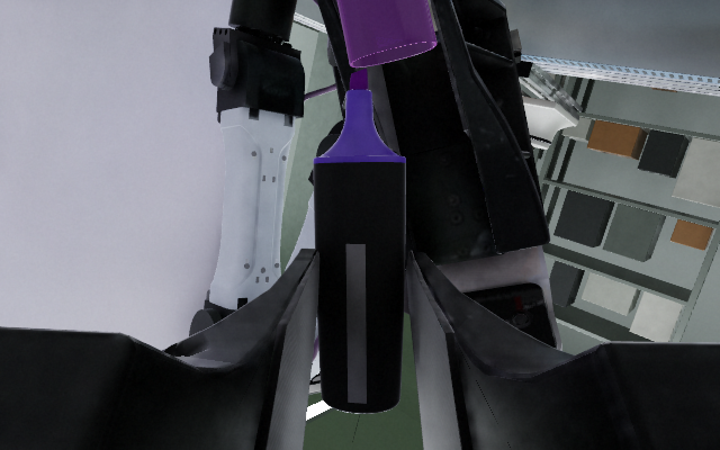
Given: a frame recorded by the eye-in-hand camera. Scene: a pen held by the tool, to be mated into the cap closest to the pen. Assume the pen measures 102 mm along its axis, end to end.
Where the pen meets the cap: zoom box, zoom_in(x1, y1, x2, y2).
zoom_in(220, 0, 470, 250)
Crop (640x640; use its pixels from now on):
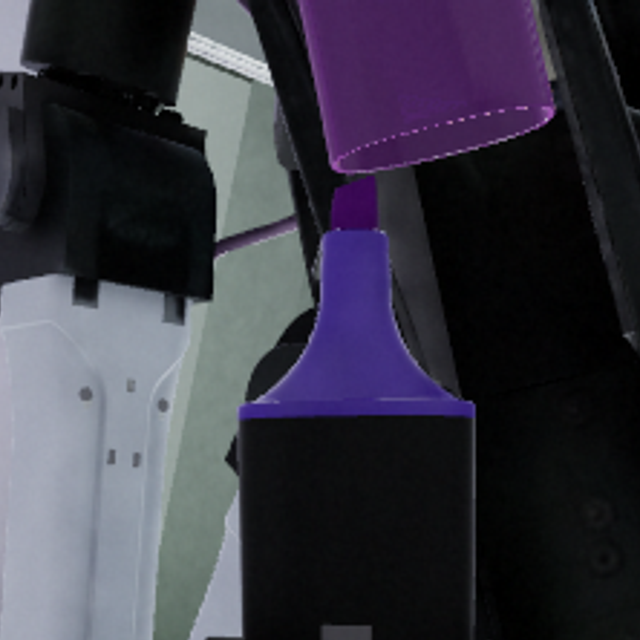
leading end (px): (355, 176)
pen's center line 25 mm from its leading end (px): (357, 396)
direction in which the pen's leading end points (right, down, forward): [-0.01, -1.00, -0.07]
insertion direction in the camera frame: [-0.21, -0.97, -0.08]
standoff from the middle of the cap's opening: 3 mm
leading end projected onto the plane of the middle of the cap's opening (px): (350, 150)
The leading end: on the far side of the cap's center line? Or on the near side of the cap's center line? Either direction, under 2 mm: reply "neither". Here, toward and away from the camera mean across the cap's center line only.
near side
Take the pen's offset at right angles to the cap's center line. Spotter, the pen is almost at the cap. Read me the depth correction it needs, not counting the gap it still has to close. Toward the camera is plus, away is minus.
-6 mm
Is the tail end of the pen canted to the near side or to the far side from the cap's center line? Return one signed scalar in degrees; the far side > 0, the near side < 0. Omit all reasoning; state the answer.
-2
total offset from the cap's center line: 12 mm
